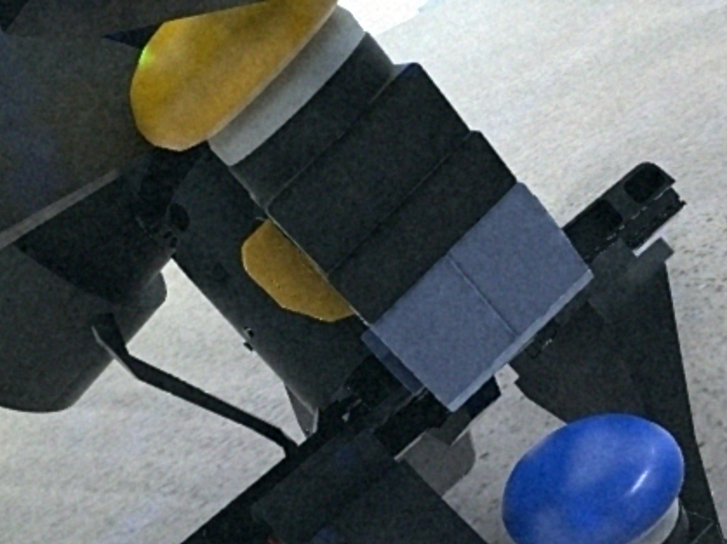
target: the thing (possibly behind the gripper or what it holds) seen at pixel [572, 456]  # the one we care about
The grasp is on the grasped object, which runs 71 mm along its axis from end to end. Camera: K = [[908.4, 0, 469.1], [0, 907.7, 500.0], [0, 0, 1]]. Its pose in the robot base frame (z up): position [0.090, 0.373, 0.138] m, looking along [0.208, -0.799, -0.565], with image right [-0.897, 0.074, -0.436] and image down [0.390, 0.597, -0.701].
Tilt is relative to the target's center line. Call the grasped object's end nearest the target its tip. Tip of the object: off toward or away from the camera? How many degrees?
Toward, 3°
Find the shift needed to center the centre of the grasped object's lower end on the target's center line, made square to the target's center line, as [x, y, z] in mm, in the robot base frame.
[-4.0, -0.8, 0.0]
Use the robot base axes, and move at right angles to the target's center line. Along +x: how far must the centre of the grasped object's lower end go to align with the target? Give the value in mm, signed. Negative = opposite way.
-4.0
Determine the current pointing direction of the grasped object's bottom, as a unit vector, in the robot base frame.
[-0.22, 0.02, -0.98]
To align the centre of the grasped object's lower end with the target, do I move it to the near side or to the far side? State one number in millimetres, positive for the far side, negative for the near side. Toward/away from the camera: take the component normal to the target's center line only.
0.3
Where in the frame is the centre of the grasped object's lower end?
(481, 326)
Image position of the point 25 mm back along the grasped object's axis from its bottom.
(393, 225)
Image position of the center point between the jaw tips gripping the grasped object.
(276, 31)
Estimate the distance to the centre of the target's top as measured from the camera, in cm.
19.3 cm
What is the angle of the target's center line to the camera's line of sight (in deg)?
55
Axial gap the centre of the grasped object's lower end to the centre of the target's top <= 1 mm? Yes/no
No
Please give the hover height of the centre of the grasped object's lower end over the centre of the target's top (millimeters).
36.4
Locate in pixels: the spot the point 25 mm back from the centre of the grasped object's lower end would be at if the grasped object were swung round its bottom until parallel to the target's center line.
(419, 209)
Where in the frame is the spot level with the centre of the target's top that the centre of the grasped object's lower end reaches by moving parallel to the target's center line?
(555, 466)
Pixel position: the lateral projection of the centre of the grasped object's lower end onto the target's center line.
(500, 315)
